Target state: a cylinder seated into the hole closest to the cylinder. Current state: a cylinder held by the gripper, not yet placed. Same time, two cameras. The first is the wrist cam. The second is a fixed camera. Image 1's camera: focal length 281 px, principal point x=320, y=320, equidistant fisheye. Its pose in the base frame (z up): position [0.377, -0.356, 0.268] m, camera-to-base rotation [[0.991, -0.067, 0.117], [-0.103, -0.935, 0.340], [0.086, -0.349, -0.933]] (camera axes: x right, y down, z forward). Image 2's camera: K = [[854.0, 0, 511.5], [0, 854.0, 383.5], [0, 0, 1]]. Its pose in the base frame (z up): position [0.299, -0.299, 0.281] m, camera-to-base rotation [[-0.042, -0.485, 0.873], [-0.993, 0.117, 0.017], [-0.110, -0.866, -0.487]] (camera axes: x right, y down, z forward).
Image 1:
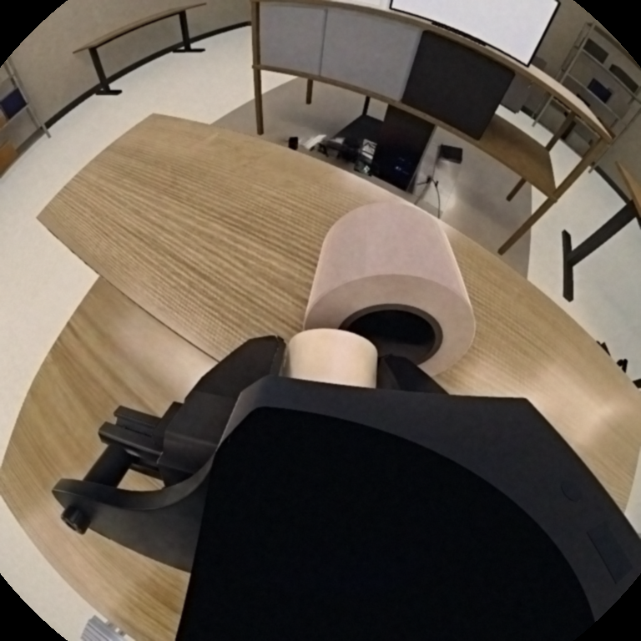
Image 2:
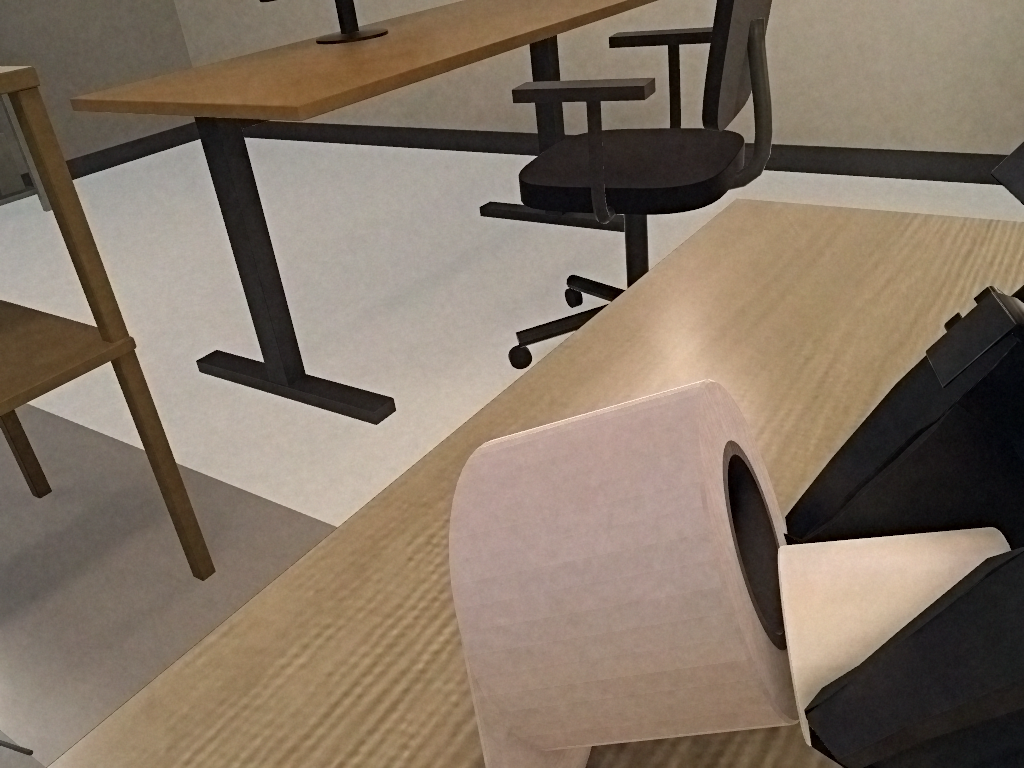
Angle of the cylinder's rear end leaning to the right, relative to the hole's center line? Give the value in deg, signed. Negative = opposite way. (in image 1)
-0.2
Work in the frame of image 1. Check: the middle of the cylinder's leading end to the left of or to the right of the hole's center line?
left
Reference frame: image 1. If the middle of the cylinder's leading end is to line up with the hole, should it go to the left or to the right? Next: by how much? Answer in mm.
18.3 mm right
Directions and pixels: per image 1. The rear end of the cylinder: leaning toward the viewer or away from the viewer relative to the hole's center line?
away
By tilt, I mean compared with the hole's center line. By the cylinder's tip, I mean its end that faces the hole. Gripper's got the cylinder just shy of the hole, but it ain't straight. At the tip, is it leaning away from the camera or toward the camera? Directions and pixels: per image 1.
Toward
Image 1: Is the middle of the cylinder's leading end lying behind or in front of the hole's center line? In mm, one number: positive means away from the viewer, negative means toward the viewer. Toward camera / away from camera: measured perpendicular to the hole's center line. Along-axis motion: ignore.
2.2
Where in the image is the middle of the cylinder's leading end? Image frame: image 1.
x=332, y=350
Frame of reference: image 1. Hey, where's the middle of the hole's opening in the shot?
x=389, y=342
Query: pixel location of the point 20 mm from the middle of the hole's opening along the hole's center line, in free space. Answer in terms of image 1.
x=389, y=397
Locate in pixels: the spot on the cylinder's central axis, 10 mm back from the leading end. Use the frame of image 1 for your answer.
x=329, y=379
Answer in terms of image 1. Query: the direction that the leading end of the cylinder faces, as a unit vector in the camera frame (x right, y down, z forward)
[0.13, -0.84, 0.53]
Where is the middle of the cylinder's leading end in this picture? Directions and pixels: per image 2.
x=792, y=642
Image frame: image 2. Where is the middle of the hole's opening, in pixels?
x=758, y=541
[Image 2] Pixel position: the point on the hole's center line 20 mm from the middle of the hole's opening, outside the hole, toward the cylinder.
x=883, y=517
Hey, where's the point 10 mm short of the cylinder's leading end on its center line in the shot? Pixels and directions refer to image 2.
x=863, y=639
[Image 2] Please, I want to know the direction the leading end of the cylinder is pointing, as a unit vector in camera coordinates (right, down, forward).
[-0.93, 0.15, 0.32]
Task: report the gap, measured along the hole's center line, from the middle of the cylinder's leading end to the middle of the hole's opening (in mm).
3.2
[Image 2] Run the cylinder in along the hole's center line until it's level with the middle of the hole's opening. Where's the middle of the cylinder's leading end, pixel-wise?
x=771, y=646
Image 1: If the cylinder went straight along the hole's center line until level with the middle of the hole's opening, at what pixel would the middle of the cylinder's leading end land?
x=334, y=342
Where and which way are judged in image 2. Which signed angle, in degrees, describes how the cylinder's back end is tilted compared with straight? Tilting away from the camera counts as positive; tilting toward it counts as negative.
+7.4°
